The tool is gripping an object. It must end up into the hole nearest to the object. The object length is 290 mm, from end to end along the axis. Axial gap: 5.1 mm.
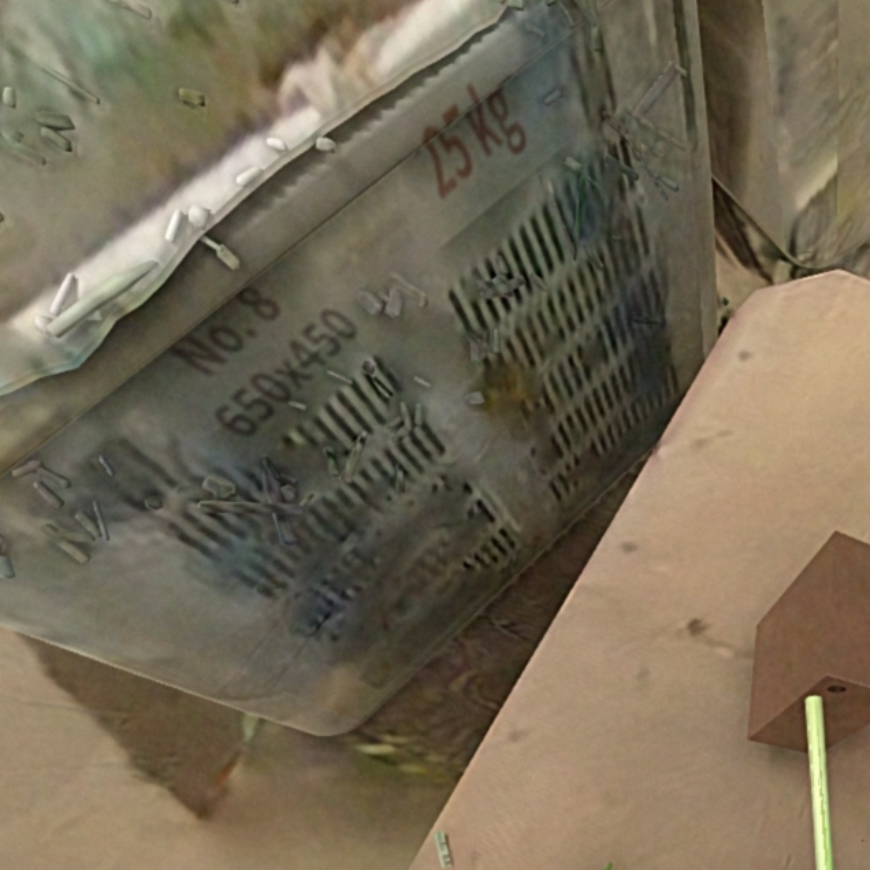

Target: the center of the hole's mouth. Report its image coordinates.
(836, 689)
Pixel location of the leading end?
(813, 696)
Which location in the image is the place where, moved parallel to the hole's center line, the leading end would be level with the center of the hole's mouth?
(814, 680)
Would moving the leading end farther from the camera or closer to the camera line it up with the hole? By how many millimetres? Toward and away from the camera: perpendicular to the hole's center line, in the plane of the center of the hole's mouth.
5.1 mm farther
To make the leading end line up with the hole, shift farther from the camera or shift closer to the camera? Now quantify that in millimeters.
5.1 mm farther
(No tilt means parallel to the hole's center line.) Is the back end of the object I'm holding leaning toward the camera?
Yes.
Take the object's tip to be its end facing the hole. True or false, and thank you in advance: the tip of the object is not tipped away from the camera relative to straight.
False
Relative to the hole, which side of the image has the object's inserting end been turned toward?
Left
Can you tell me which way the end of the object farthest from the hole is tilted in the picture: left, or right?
Right
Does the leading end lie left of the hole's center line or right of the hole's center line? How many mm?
6.9 mm left
